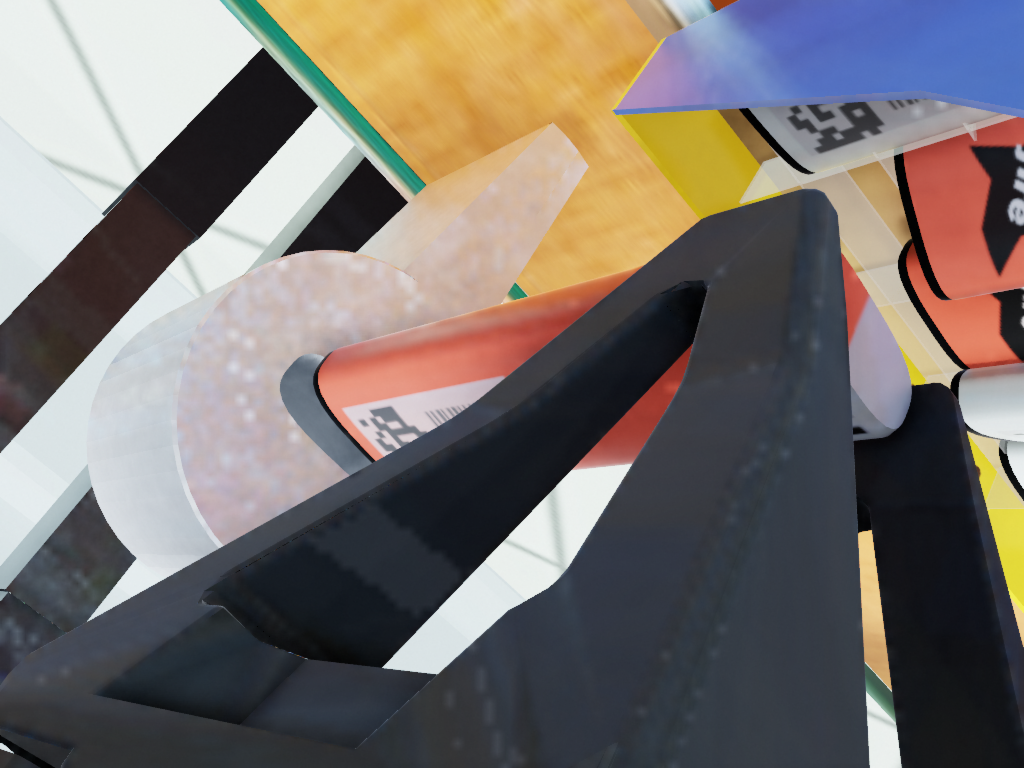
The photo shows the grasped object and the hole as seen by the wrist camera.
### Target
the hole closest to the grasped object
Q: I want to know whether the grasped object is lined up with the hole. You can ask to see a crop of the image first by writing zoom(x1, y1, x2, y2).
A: zoom(200, 270, 500, 570)
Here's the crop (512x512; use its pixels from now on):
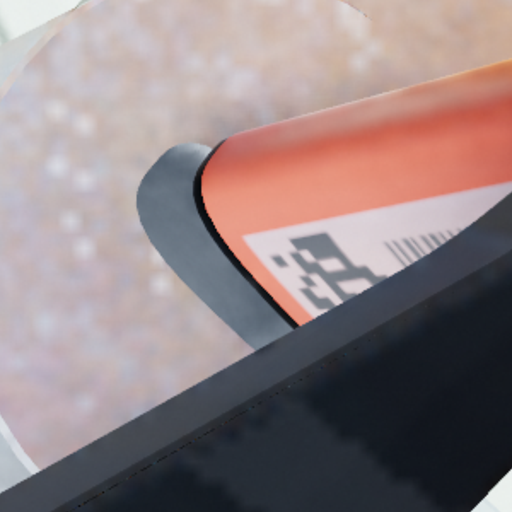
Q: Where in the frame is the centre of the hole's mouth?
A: [253, 262]
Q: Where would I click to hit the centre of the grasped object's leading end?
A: [296, 255]
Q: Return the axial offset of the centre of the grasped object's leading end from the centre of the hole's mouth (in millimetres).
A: 7.2
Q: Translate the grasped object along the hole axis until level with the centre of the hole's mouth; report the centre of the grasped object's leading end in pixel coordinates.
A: [259, 262]
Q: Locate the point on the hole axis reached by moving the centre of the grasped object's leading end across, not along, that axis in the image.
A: [291, 256]
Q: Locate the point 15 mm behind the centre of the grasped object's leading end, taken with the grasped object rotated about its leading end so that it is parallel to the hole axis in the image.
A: [383, 238]
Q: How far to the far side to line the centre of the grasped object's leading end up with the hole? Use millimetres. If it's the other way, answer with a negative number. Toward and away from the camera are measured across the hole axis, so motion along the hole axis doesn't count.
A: -0.6
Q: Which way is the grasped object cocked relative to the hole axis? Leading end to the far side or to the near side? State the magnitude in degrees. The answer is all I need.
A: 8 degrees to the near side
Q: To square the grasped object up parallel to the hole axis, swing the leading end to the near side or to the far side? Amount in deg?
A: 8 degrees to the far side
